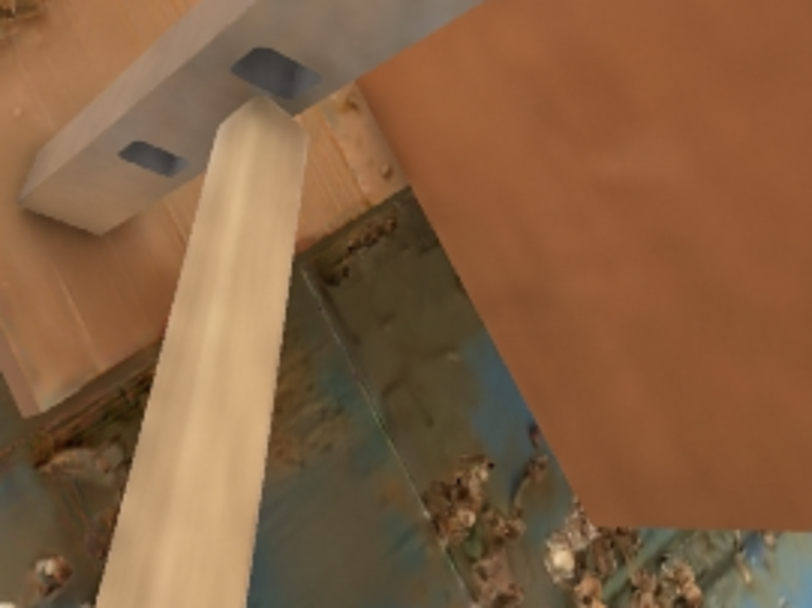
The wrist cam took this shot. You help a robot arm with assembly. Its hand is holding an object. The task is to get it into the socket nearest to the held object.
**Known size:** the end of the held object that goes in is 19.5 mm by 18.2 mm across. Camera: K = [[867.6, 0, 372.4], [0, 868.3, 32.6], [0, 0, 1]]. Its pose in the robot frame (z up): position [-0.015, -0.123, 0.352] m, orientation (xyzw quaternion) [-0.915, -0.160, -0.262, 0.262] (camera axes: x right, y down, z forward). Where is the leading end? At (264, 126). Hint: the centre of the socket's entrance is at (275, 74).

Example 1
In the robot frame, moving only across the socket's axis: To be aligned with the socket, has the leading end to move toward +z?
yes
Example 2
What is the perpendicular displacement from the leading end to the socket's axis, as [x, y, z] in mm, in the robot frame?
[-4.5, 0.0, 9.6]
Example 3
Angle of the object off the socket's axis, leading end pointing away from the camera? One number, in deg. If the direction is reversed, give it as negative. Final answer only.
24
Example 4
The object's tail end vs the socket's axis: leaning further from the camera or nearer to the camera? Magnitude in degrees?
24° nearer
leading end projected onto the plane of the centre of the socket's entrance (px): (272, 93)
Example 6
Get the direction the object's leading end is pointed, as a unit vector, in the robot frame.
[0.12, 0.91, -0.40]
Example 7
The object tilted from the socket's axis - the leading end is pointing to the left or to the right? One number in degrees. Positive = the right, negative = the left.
-2
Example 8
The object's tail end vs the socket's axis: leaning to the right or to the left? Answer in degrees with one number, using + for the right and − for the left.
2
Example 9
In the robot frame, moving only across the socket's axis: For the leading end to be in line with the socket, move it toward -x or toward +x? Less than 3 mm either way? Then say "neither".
-x
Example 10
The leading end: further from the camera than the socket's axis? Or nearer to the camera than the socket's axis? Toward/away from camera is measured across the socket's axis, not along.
further
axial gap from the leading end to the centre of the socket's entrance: 10.0 mm
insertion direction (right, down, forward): [0.15, -0.81, 0.56]
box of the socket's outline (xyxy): [225, 43, 327, 101]
